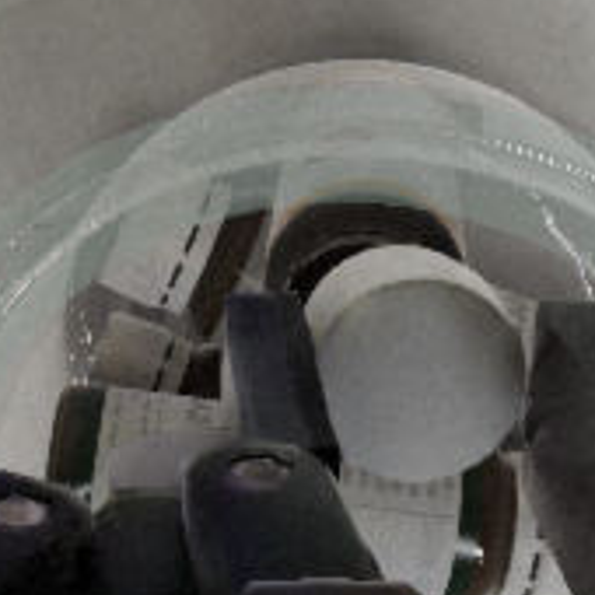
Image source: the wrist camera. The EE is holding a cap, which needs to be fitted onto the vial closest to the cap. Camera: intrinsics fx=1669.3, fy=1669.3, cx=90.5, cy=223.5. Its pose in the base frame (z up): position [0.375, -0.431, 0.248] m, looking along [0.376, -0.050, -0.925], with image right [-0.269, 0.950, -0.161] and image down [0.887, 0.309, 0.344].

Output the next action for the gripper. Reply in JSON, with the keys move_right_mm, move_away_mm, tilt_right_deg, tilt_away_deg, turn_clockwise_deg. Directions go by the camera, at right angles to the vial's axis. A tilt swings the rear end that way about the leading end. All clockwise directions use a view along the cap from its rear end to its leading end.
{"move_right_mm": -3.5, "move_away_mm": 3.4, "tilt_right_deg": -8, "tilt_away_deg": 6, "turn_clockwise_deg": 0}
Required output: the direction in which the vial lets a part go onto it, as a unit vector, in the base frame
[0.00, 0.00, -1.00]
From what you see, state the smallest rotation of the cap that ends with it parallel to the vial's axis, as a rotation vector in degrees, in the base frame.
[6, 8, 0]
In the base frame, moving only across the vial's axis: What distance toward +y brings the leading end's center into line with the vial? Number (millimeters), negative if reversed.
-2.2
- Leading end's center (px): [396, 339]
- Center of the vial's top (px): [363, 318]
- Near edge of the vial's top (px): [363, 242]
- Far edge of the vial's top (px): [363, 392]
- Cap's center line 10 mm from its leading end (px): [411, 370]
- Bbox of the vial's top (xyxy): [283, 244, 444, 390]
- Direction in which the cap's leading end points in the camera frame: [0.02, -0.24, 0.97]
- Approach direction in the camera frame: [0.16, -0.34, 0.93]
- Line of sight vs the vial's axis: 23 degrees
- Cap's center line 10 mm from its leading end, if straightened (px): [396, 381]
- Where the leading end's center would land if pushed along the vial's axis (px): [395, 291]
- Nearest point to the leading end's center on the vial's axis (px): [362, 368]
